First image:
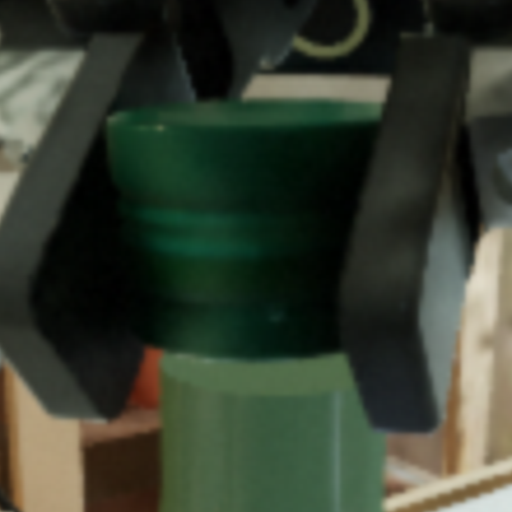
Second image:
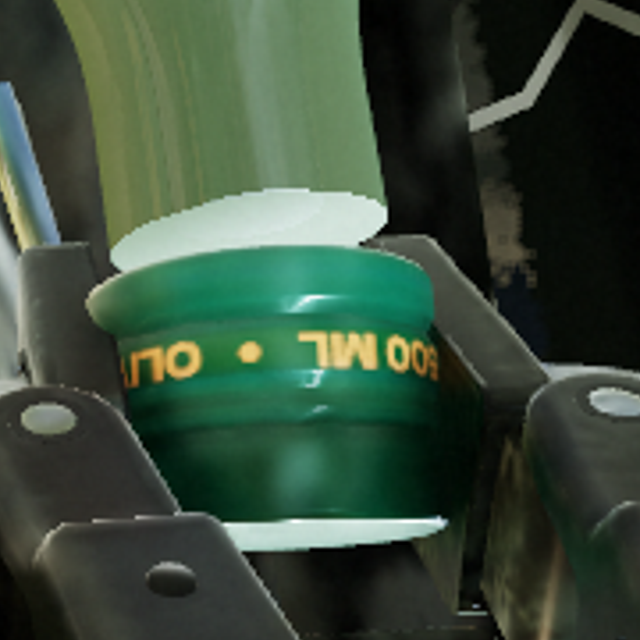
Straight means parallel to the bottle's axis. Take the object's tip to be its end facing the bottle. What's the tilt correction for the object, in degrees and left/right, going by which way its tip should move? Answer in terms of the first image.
4° left
